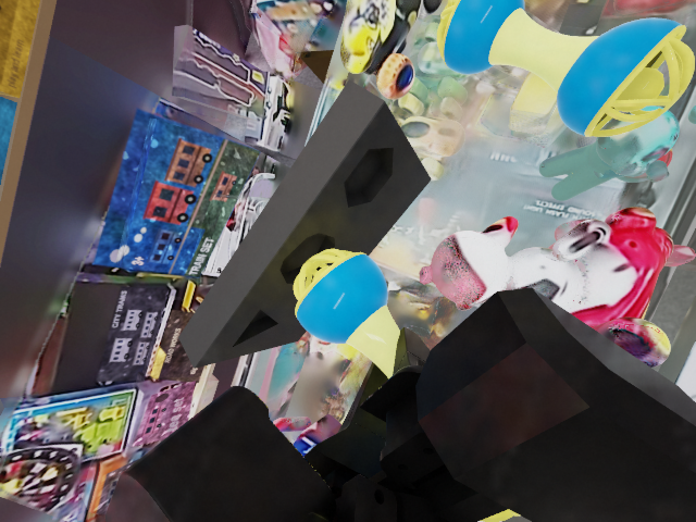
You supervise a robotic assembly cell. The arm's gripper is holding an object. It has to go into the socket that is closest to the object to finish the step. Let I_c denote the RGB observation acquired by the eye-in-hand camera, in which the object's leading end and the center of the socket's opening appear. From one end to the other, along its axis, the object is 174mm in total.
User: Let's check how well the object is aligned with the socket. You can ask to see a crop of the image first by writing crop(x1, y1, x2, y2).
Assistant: crop(210, 190, 420, 400)
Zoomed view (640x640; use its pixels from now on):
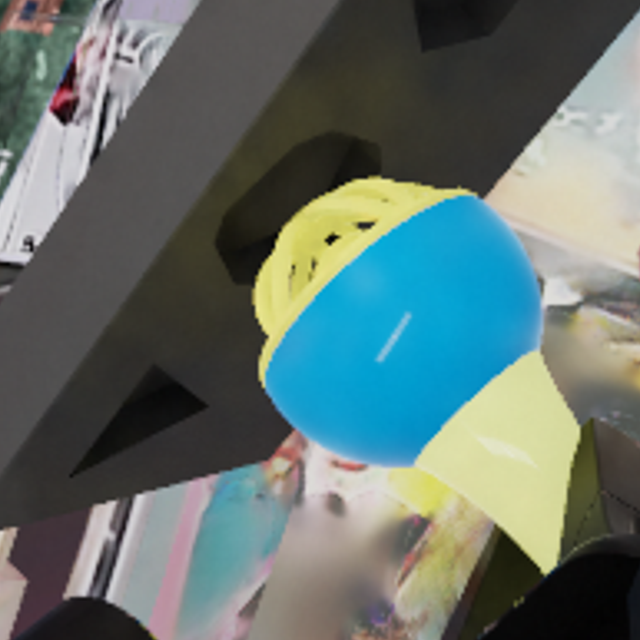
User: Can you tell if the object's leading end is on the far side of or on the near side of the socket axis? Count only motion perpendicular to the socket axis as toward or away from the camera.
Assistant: Near side
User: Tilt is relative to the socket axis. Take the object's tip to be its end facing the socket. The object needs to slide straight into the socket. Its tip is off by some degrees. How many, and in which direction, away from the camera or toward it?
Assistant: 5 degrees, toward the camera.
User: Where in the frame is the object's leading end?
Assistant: [309, 219]
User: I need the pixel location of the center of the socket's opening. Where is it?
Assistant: [301, 210]
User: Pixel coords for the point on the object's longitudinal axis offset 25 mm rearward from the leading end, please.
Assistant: [378, 296]
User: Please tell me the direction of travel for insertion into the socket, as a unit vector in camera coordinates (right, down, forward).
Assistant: [-0.64, -0.65, 0.41]
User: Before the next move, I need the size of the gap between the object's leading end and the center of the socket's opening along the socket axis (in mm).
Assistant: 11.6 mm
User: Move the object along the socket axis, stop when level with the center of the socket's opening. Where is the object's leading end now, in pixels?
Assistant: [280, 187]
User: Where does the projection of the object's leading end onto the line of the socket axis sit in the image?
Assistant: [329, 240]
